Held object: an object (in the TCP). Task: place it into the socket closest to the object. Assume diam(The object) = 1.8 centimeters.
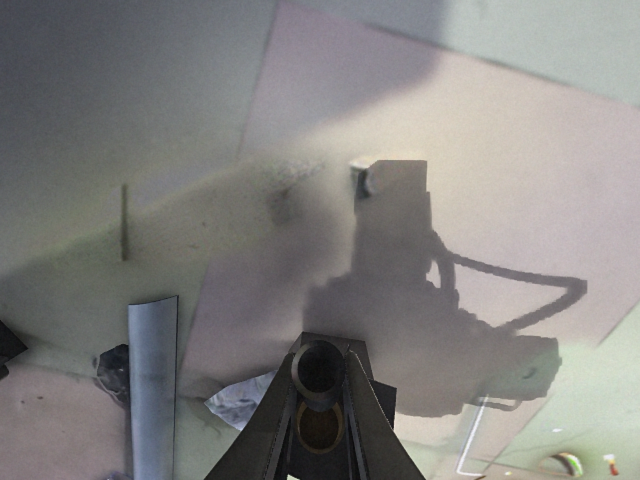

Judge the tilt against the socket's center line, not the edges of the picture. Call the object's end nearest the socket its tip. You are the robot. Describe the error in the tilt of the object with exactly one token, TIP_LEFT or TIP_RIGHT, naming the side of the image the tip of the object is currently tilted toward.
TIP_RIGHT
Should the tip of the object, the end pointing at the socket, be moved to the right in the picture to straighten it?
No
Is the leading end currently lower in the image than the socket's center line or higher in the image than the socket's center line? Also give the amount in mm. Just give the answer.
higher, 11.3 mm
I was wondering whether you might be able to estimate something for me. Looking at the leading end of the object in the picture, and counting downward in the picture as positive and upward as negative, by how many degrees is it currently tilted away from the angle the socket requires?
-3°
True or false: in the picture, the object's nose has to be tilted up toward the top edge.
False
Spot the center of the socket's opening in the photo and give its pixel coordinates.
(319, 419)
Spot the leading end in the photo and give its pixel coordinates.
(320, 386)
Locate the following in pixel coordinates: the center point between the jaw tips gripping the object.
(320, 362)
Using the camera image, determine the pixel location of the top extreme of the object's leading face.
(320, 364)
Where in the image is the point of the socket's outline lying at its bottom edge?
(319, 449)
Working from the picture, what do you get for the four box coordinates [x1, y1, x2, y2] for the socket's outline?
[297, 392, 342, 449]
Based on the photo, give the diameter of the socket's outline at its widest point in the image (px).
57 px
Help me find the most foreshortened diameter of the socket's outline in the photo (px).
45 px
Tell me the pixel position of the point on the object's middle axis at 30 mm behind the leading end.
(318, 371)
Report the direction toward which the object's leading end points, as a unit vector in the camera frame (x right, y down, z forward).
[0.02, 0.65, 0.76]
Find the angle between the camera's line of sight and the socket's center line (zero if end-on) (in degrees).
7°
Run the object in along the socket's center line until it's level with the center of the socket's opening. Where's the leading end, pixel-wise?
(320, 387)
